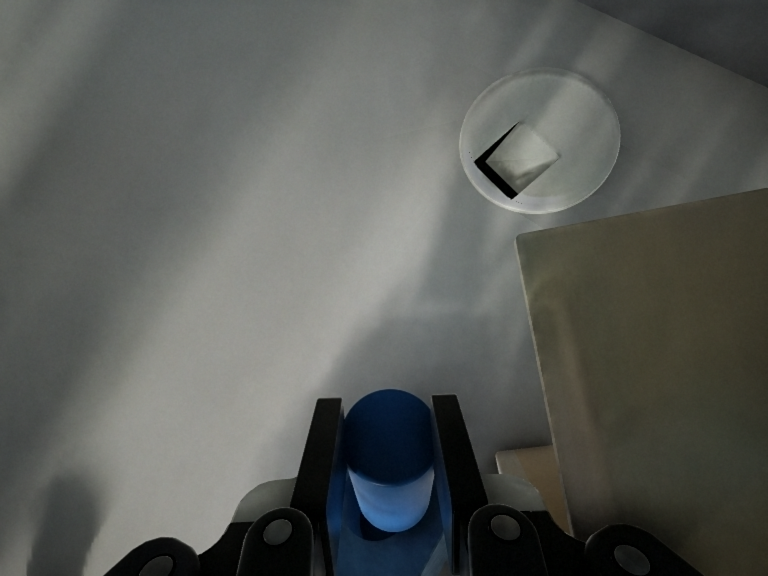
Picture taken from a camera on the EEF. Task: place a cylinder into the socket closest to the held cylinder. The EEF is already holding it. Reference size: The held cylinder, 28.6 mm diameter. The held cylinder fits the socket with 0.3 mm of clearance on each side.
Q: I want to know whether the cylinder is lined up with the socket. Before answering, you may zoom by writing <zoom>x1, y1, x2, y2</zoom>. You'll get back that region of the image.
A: <zoom>280, 360, 490, 570</zoom>
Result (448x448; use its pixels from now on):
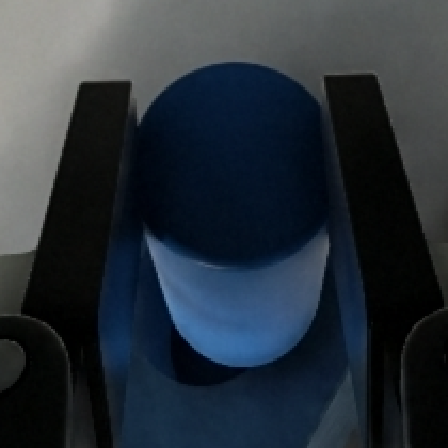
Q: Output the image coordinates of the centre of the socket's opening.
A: (204, 295)
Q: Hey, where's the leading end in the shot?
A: (242, 279)
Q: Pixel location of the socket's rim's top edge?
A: (205, 214)
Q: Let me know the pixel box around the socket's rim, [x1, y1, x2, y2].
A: [129, 215, 281, 385]
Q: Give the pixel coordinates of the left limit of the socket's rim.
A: (129, 299)
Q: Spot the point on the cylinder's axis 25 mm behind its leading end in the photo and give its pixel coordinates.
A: (239, 234)
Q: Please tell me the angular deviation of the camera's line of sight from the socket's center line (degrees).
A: 18
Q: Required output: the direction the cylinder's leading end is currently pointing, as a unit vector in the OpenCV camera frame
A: [0.04, 0.67, 0.74]
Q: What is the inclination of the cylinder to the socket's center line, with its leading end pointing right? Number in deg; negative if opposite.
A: -8
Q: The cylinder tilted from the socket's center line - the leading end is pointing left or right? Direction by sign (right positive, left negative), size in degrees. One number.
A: -8
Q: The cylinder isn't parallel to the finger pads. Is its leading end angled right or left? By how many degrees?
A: 0°
